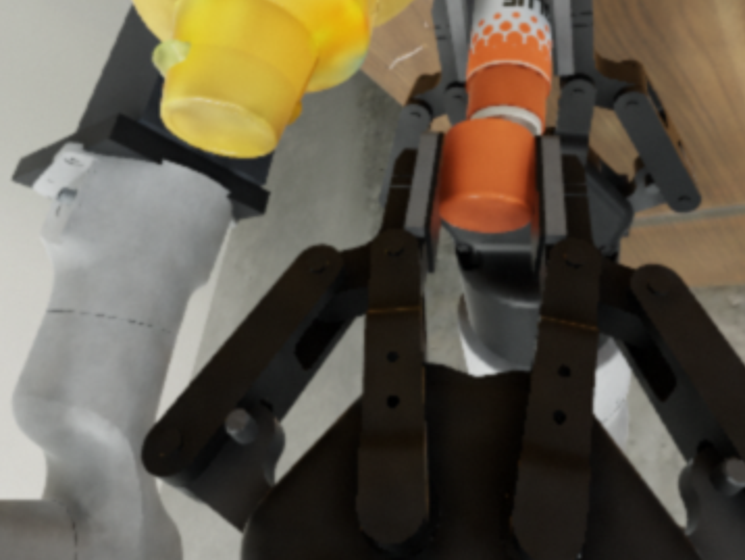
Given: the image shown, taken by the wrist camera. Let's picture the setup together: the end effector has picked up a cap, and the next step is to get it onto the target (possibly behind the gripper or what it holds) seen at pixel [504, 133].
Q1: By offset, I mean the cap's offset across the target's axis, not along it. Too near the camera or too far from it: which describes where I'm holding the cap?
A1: Too near the camera.

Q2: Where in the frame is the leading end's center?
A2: (489, 141)

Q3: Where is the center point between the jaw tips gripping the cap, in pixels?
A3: (487, 169)

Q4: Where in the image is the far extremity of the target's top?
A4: (503, 151)

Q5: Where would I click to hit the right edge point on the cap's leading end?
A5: (535, 143)

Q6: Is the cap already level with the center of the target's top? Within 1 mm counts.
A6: no

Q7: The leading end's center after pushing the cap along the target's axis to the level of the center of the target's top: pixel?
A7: (490, 124)

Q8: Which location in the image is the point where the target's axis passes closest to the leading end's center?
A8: (503, 150)
